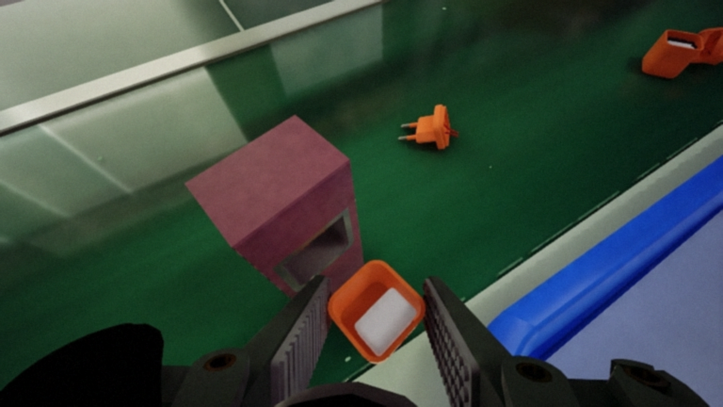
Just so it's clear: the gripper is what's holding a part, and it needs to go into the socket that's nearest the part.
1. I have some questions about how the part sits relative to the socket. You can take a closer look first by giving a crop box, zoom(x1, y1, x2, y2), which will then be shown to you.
zoom(230, 150, 470, 390)
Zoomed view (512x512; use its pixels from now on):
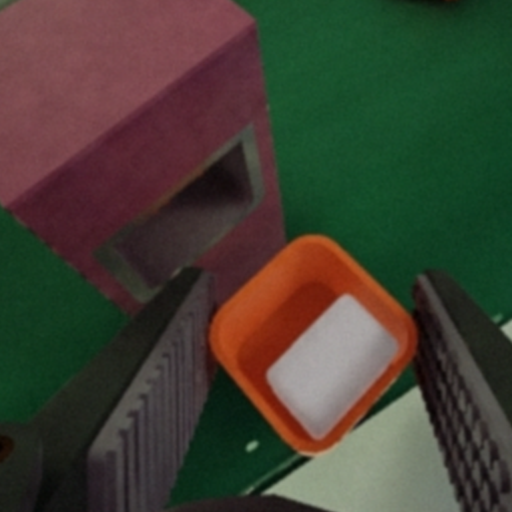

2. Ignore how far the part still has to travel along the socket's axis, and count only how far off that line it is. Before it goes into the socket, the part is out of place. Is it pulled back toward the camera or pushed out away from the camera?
Pushed out

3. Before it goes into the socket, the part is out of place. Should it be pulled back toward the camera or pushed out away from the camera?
Pulled back

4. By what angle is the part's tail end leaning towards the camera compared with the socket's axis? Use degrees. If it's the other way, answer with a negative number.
0
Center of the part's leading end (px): (263, 294)
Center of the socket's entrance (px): (193, 221)
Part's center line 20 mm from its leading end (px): (325, 361)
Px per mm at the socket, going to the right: 4.5
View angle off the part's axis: 76 degrees
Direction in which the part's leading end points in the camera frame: [-0.68, -0.61, 0.41]
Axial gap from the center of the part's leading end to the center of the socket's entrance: 20.4 mm
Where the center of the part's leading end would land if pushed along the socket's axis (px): (207, 233)
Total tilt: 0 degrees
